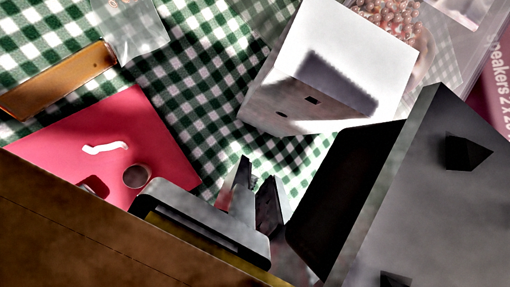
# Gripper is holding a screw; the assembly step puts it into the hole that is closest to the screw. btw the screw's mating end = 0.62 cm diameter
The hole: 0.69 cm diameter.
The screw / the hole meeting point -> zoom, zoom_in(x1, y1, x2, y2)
zoom_in(210, 100, 320, 210)
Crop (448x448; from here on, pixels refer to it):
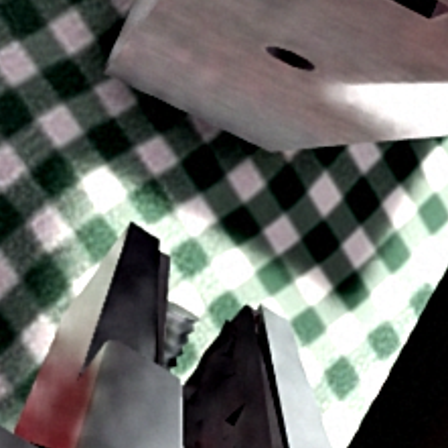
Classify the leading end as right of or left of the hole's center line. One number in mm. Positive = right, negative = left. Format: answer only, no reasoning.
-0.2
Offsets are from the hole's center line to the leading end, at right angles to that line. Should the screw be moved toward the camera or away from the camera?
toward the camera
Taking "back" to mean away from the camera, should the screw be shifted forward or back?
forward
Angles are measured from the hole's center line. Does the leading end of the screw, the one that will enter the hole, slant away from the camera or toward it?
toward
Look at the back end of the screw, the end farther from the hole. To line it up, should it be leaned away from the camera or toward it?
Toward it
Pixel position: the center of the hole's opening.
[290, 58]
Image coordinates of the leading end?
[178, 308]
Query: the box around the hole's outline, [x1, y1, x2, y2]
[265, 45, 315, 70]
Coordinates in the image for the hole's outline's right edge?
[315, 69]
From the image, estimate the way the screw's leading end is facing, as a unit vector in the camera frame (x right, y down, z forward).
[0.45, -0.89, -0.06]
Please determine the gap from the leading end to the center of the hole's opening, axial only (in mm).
34.0 mm
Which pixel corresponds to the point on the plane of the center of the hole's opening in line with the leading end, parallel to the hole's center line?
[286, 61]
